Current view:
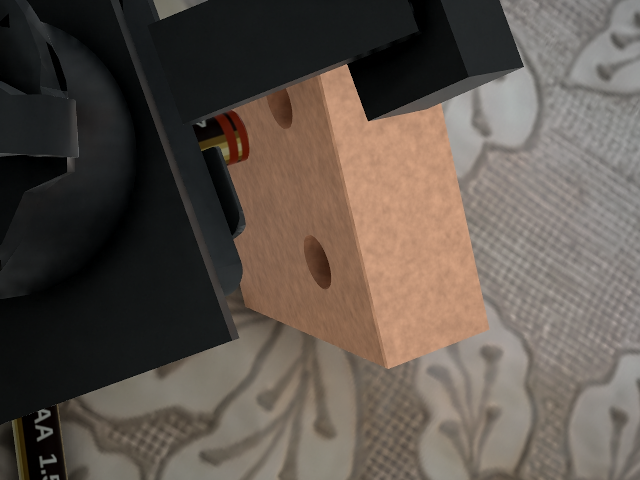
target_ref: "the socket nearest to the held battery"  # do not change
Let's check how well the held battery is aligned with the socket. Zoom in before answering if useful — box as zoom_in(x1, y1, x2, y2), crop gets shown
zoom_in(170, 20, 360, 210)
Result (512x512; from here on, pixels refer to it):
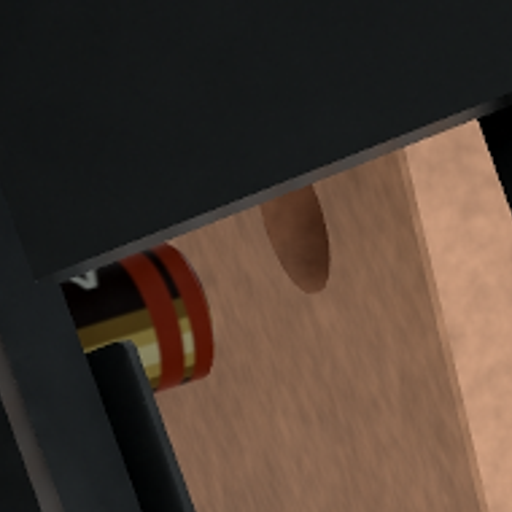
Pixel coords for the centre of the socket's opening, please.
(292, 218)
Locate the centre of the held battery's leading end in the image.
(189, 308)
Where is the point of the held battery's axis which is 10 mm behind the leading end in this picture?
(98, 337)
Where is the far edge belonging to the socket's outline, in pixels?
(265, 227)
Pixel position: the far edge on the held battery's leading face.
(166, 314)
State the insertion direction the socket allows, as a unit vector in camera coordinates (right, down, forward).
[0.88, -0.31, 0.37]
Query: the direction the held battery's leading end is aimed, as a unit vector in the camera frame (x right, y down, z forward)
[0.88, -0.31, 0.36]
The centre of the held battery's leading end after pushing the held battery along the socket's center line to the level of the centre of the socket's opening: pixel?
(320, 267)
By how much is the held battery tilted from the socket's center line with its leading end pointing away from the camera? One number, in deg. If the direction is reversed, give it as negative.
-1
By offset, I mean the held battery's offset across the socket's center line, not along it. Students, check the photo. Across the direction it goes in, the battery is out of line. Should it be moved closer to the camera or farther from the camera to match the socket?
Farther
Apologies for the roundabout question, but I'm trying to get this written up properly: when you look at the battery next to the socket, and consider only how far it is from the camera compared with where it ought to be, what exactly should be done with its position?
Move it farther from the camera
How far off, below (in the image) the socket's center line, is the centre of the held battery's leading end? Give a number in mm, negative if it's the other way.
+5.5
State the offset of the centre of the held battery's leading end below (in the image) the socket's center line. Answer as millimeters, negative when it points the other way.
+5.5
